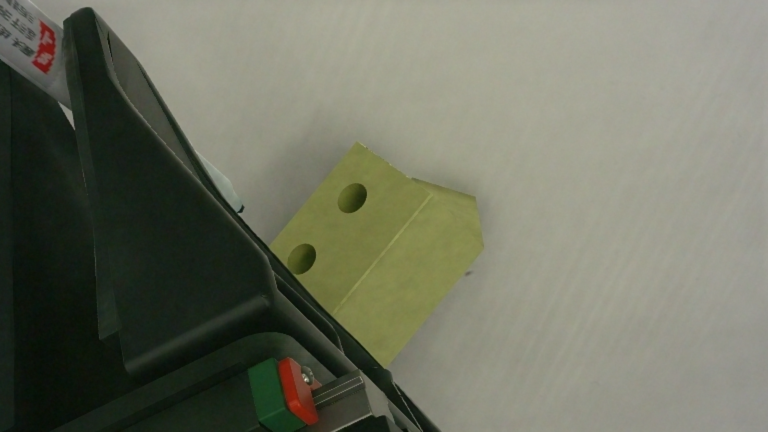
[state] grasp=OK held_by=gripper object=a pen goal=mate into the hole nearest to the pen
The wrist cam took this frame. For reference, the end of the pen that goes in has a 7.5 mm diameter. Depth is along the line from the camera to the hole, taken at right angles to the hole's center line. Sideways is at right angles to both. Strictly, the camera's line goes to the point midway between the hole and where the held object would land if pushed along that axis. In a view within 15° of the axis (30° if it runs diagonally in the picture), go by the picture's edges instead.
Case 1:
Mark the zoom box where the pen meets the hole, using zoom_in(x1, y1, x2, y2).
zoom_in(180, 170, 350, 340)
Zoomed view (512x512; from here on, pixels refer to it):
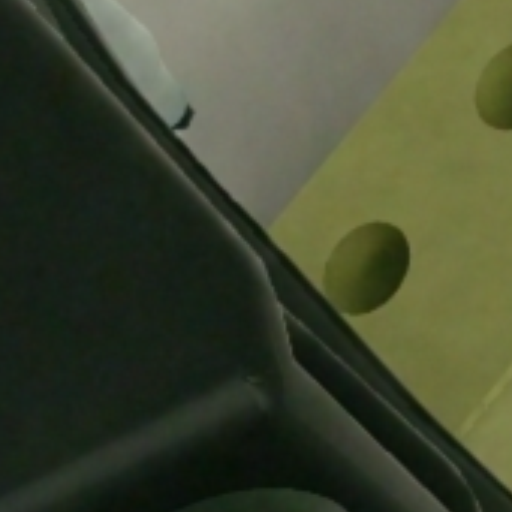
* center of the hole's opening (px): (366, 267)
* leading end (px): (183, 123)
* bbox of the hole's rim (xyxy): [323, 221, 409, 315]
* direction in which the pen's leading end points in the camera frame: [0.30, 0.35, 0.89]
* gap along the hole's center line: 29.2 mm
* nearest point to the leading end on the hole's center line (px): (177, 128)
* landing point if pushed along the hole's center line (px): (372, 262)
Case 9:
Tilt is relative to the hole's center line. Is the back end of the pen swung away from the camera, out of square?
No
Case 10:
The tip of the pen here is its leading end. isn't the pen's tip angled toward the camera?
no
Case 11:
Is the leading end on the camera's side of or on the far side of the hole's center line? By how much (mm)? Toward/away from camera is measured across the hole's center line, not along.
camera's side, 0.2 mm
